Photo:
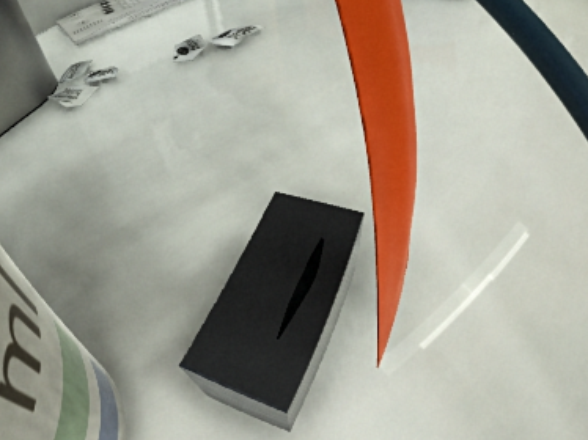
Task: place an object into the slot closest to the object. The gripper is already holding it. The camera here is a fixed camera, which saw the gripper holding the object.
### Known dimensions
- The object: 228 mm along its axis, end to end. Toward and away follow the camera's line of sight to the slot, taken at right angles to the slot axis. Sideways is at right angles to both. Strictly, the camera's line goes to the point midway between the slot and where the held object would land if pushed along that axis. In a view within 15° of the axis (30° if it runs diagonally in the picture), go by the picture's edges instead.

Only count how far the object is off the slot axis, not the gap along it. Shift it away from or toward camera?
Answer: Away

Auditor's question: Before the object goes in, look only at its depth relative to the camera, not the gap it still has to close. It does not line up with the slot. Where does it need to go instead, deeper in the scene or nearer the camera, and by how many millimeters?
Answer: Deeper in the scene, 3.4 mm

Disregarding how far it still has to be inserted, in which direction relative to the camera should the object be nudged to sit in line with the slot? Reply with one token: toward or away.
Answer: away

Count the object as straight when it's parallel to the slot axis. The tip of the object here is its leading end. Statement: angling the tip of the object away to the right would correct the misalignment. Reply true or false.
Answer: false

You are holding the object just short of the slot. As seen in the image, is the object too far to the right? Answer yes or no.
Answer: Yes

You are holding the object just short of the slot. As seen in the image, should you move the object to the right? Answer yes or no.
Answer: No
